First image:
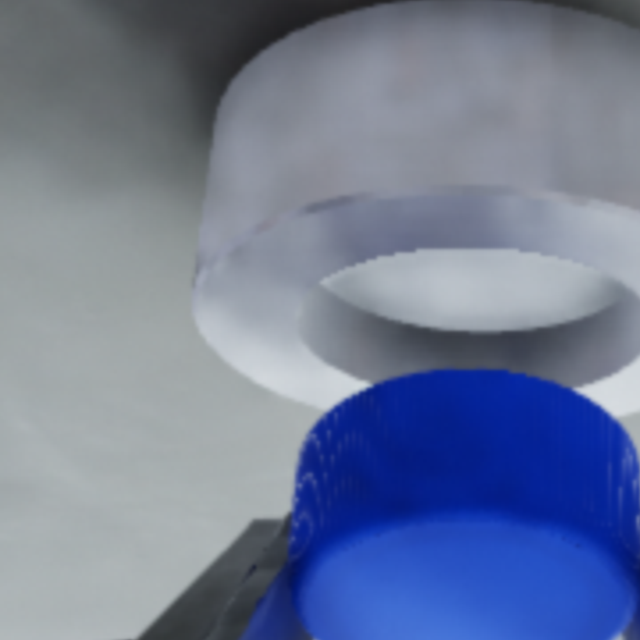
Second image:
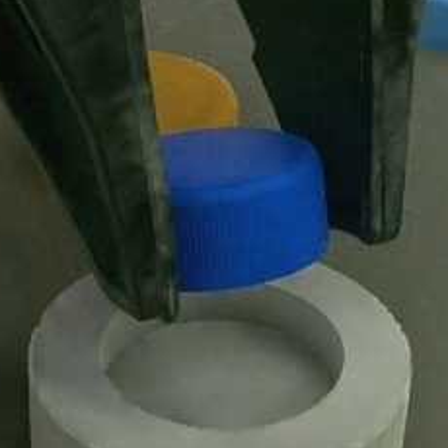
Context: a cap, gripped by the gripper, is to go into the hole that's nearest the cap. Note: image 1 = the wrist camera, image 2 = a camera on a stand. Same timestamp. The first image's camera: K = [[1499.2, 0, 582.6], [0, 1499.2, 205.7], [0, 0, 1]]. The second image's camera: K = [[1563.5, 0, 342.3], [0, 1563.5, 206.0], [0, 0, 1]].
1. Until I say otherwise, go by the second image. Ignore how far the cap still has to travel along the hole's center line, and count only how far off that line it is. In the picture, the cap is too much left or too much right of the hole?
Too much left
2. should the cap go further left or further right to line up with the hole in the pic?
further right
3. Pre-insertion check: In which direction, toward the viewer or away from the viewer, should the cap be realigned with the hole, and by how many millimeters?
Toward the viewer, 2.1 mm
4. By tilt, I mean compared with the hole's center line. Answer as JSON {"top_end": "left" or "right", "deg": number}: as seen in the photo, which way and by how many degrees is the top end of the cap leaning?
{"top_end": "left", "deg": 8}
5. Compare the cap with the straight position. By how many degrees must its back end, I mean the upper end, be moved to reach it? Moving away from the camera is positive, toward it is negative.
-14°
